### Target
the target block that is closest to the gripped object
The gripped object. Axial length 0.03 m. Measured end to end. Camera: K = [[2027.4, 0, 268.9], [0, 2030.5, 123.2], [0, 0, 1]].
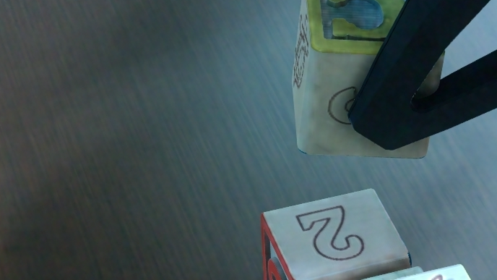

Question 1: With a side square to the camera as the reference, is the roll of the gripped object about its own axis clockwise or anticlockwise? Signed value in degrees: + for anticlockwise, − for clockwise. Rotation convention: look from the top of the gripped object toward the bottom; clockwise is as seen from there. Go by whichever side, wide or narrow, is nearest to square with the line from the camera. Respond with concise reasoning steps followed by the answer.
Across its bottom, its midline runs from (294, 114) to (421, 119)
Square to the camera, that would run from (294, 107) to (421, 126)
So it's rolled about 10° anticlockwise
Final answer: 10
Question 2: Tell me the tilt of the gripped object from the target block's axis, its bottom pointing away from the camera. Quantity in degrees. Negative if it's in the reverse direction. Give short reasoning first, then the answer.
If it were straight, the gripped object would be seen about 53° from end-on
It's seen about 52° from end-on
Its top leans 53 - 52 = 1° nearer to the camera, so its bottom points further from the camera
Final answer: 1
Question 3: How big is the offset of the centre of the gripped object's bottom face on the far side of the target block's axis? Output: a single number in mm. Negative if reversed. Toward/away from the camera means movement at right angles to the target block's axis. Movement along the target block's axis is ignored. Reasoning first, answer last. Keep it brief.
Bottom at (357, 116), target block at (334, 232)
Gap along the axis ≈ 40.4 mm
Pushed straight on, it lands at (359, 248)
Its miss has a component of 16.4 px nearer to the camera
Scale that way ≈ 2.64 px/mm
Offset = 16.4 / 2.64 = 6.2 mm
Final answer: -6.2
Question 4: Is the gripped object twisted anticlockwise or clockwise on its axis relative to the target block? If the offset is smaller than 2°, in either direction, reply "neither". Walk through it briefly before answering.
Across its bottom, its midline runs from (294, 114) to (421, 119)
Matched to the target block, that would run from (297, 124) to (417, 109)
So it's rolled about 14° clockwise
Final answer: Clockwise
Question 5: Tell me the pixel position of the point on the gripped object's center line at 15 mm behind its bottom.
(365, 65)
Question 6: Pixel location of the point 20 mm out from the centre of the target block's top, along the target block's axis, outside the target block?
(333, 169)
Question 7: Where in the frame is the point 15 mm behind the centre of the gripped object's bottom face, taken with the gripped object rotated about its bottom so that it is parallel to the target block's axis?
(357, 64)
